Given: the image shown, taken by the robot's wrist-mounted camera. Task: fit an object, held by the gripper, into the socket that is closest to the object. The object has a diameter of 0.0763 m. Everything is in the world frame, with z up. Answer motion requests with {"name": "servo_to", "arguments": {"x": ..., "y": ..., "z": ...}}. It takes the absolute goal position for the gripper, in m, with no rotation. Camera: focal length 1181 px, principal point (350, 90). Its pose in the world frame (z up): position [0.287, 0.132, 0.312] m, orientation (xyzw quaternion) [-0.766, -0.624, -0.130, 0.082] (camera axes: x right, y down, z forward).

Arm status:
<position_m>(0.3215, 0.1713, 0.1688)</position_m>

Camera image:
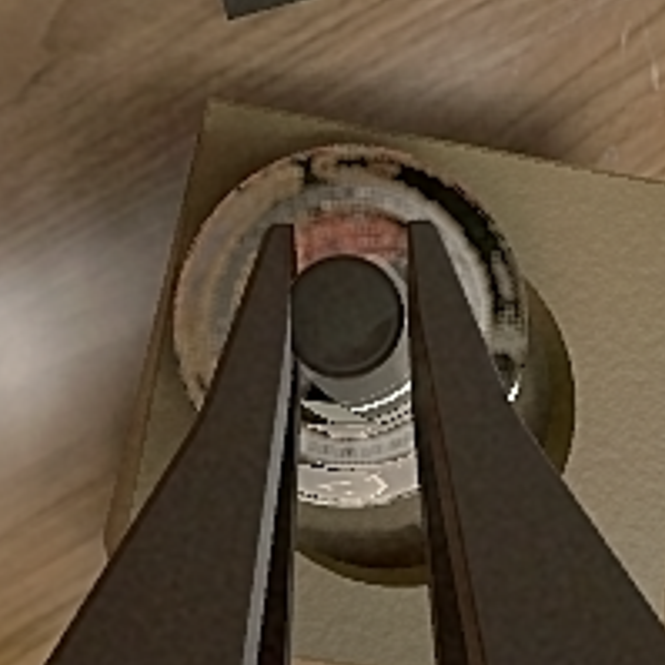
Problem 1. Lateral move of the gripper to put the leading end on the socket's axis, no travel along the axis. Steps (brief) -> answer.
Now at (0.3215, 0.1713, 0.1688)
Move by (0.0187, 0.0076, 0.0066)
x: 0.3215 + 0.0187 = 0.3402
y: 0.1713 + 0.0076 = 0.1789
z: 0.1688 + 0.0066 = 0.1754
Answer: {"name": "servo_to", "arguments": {"x": 0.3402, "y": 0.1789, "z": 0.1754}}
